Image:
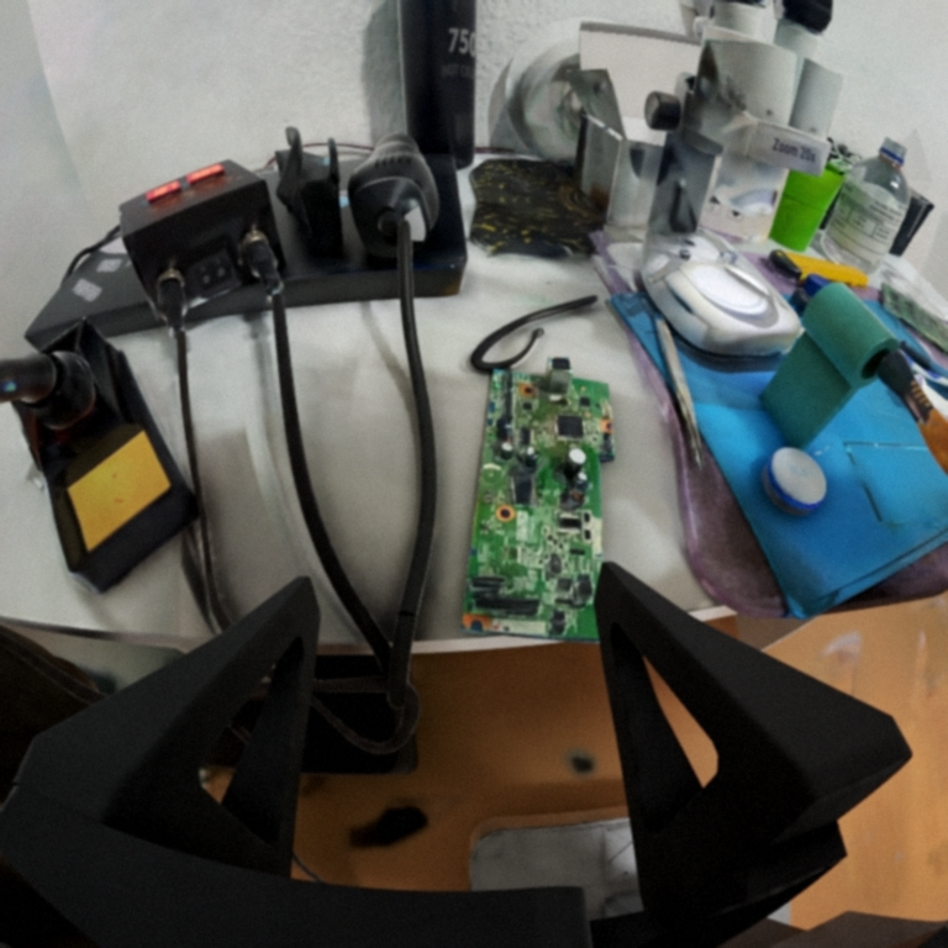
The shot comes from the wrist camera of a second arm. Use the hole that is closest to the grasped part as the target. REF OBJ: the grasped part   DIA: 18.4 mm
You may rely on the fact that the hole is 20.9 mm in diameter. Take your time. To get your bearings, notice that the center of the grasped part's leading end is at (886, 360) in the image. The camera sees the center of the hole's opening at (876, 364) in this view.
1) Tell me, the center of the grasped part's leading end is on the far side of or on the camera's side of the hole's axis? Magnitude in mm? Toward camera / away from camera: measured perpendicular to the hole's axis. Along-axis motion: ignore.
camera's side, 5.0 mm
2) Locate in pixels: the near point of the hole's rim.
(870, 358)
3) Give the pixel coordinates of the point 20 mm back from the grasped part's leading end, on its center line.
(910, 393)
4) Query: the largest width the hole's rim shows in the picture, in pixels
40 px
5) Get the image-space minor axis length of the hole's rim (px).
16 px
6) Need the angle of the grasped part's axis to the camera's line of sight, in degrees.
68 deg
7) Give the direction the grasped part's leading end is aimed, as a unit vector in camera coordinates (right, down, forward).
[-0.17, -0.82, 0.54]
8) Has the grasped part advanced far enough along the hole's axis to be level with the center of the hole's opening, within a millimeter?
no
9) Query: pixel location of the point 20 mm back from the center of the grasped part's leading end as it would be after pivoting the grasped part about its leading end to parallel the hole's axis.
(912, 392)
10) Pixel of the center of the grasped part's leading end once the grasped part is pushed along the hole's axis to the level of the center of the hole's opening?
(880, 353)
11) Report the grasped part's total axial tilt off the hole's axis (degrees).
3 deg
